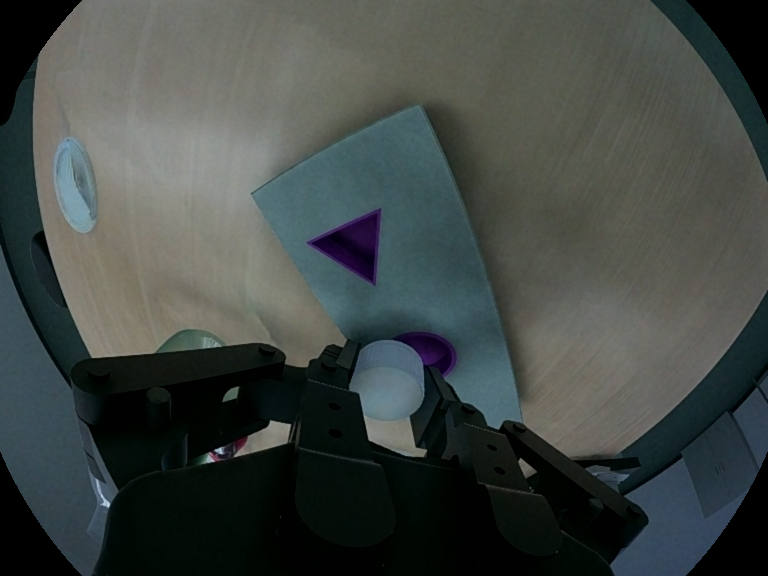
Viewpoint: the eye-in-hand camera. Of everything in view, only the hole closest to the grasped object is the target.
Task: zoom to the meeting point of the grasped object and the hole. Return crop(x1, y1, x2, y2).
crop(270, 240, 490, 460)
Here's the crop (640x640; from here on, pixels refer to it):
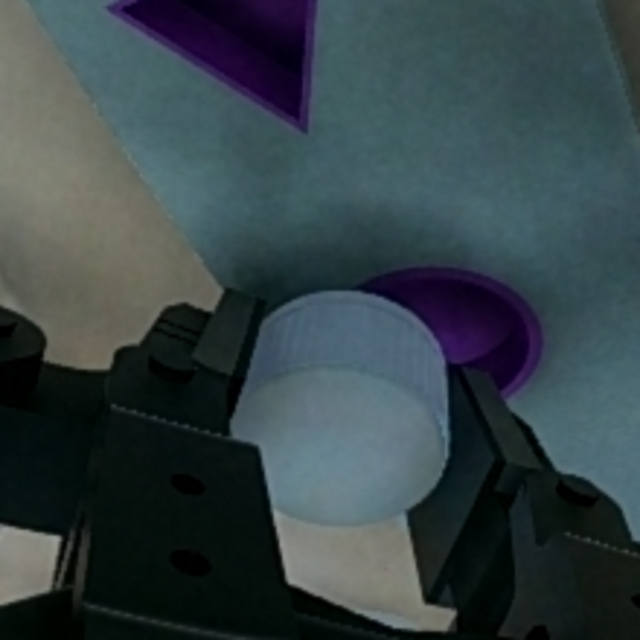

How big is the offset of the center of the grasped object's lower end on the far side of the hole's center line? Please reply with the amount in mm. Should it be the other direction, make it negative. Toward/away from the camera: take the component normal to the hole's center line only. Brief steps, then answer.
Leading end at (344,377), hole at (430,350)
Gap along the axis ≈ 10.5 mm
Pushed straight in, it lands at (349,328)
Its miss has a component of 18.8 px nearer to the camera
Scale that way ≈ 4.25 px/mm
Offset = 18.8 / 4.25 = 4.4 mm
Answer: -4.4

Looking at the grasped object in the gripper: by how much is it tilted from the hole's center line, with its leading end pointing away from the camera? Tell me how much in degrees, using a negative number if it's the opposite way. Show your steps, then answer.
If it were straight, the grasped object would be seen about 49° from end-on
It's seen about 35° from end-on
Its rear end leans 49 - 35 = 14° nearer to the camera, so its leading end points further from the camera
Answer: 14
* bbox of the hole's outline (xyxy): [332, 277, 529, 411]
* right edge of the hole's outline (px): (528,353)
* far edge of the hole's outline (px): (424,412)
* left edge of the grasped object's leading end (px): (243,371)
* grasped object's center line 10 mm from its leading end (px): (339,417)
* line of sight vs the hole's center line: 47°
